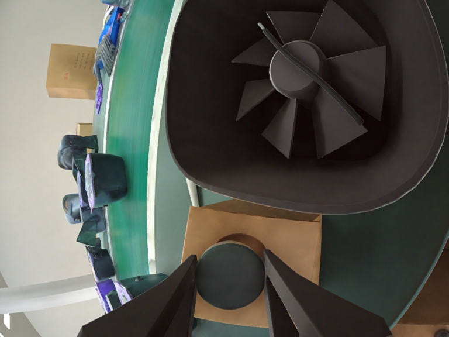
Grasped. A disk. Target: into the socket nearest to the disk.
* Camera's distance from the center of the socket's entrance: 13.1 cm
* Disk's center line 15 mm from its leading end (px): (230, 278)
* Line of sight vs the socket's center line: 12.0 degrees
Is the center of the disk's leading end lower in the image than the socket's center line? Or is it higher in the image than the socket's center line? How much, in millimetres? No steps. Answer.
Lower, 2.9 mm
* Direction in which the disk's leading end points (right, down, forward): [0.01, 0.25, 0.97]
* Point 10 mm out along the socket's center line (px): (238, 267)
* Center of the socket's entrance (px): (238, 264)
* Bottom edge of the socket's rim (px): (238, 293)
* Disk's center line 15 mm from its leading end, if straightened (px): (227, 278)
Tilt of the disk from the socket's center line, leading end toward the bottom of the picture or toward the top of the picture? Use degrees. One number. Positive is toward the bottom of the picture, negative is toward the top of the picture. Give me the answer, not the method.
-0.9
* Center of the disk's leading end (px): (229, 271)
